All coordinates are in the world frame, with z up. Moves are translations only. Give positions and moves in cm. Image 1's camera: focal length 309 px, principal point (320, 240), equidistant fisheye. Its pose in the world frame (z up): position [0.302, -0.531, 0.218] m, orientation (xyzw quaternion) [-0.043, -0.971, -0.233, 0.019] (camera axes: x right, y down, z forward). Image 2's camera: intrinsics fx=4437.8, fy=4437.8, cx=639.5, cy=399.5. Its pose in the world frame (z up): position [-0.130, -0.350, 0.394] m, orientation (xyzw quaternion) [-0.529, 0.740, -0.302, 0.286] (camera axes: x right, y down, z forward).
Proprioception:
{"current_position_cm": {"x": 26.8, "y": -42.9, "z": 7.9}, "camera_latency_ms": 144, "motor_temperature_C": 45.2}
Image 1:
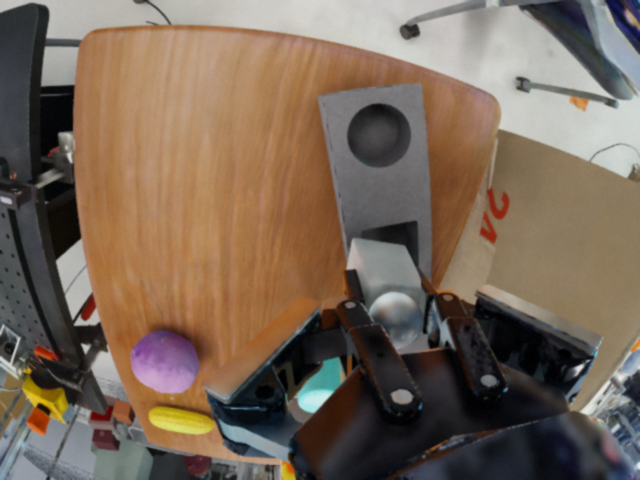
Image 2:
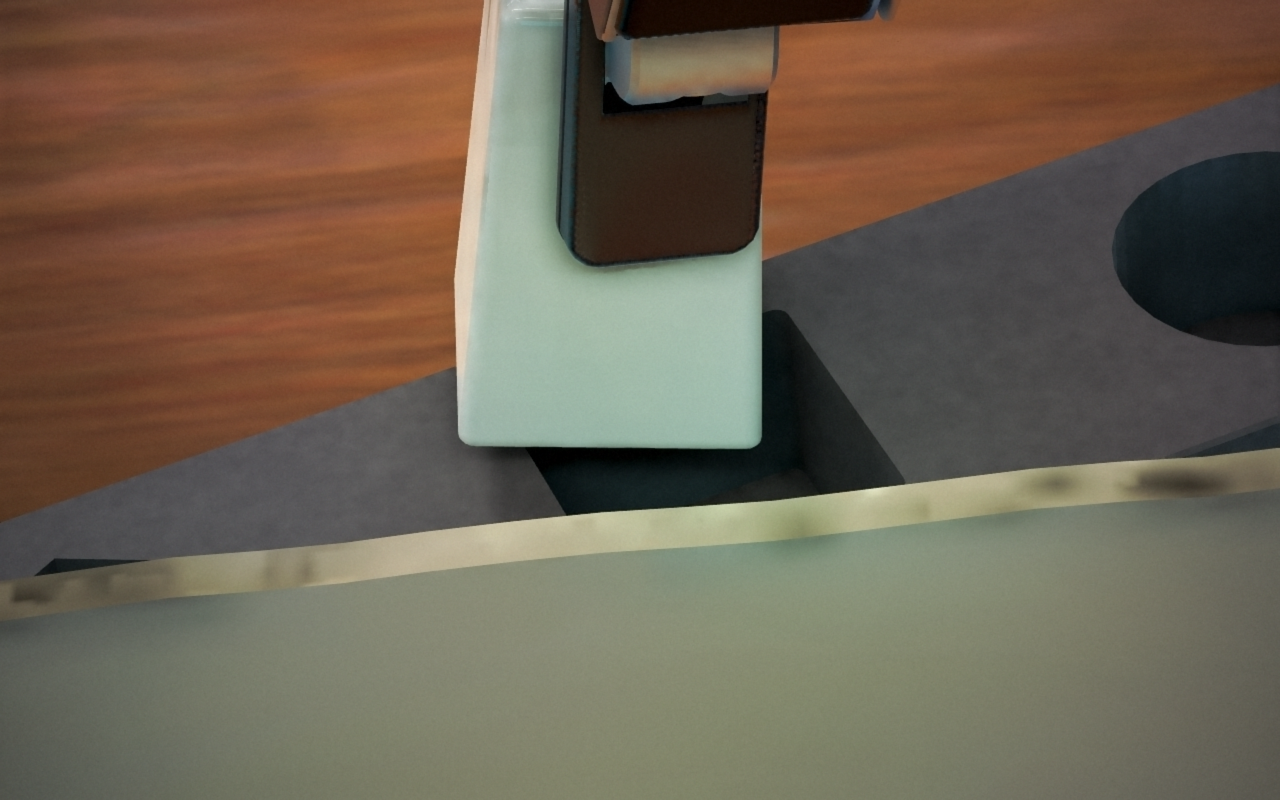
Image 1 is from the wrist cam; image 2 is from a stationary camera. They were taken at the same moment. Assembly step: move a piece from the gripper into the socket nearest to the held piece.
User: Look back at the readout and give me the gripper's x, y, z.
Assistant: {"x": 26.8, "y": -42.9, "z": 7.9}
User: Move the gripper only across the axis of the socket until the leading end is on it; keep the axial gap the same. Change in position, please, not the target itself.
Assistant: {"x": -1.3, "y": -0.8, "z": 0.0}
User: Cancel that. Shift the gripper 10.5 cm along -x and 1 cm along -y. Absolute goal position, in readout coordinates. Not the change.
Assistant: {"x": 16.3, "y": -43.9, "z": 7.9}
